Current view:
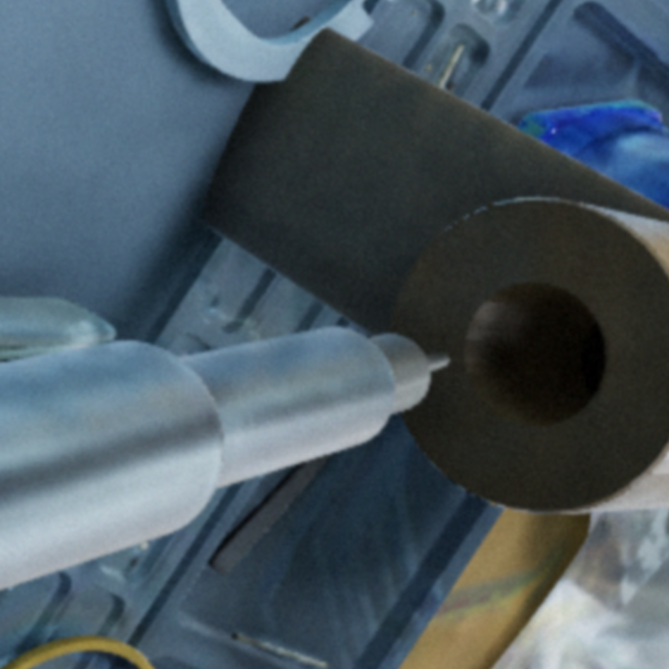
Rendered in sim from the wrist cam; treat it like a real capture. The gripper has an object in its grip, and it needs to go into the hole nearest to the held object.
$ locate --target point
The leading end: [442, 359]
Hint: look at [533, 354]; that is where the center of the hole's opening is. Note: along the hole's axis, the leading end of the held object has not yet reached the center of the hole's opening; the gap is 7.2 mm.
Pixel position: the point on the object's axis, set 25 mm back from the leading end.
[296, 397]
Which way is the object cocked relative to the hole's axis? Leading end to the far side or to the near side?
Far side
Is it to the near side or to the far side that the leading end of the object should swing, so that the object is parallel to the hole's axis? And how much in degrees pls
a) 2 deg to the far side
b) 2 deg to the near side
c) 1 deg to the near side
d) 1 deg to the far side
b
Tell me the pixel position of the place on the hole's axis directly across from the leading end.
[496, 350]
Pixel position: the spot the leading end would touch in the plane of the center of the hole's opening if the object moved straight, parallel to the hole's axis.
[481, 362]
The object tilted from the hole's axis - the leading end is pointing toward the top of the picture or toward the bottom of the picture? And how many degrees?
7 deg up
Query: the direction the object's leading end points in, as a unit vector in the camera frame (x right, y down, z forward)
[0.59, 0.01, 0.81]
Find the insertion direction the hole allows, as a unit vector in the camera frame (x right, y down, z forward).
[0.61, 0.13, 0.79]
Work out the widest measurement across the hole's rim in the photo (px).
145
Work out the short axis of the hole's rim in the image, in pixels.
139
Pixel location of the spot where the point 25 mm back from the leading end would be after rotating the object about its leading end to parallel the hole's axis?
[287, 348]
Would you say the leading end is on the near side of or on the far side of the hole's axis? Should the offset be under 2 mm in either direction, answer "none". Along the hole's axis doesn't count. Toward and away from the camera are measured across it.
Far side
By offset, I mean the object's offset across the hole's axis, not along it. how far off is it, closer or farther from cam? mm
farther, 3.9 mm
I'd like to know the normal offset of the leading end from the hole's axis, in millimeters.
4.0
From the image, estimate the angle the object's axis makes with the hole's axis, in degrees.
7
